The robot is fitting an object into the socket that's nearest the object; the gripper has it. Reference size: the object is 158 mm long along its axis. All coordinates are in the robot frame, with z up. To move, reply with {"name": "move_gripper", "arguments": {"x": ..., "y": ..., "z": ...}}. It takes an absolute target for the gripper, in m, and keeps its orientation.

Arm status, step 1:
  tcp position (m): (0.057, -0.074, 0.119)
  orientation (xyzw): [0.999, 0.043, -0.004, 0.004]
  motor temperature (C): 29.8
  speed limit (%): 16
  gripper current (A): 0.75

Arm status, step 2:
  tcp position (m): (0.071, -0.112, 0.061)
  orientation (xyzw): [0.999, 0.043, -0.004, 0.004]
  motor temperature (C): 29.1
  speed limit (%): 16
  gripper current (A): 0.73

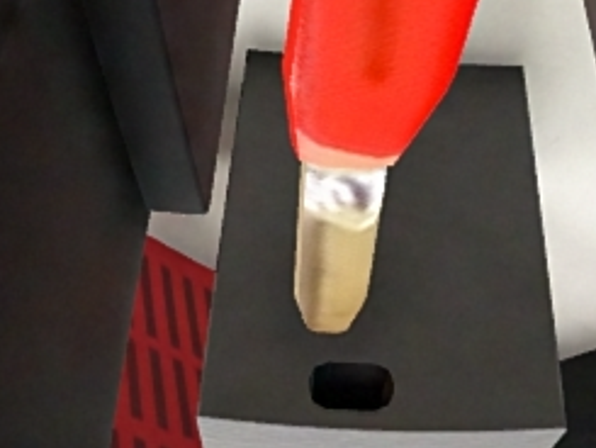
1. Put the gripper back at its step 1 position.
{"name": "move_gripper", "arguments": {"x": 0.057, "y": -0.074, "z": 0.119}}

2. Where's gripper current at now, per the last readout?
0.73 A

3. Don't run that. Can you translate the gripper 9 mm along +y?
{"name": "move_gripper", "arguments": {"x": 0.071, "y": -0.103, "z": 0.061}}
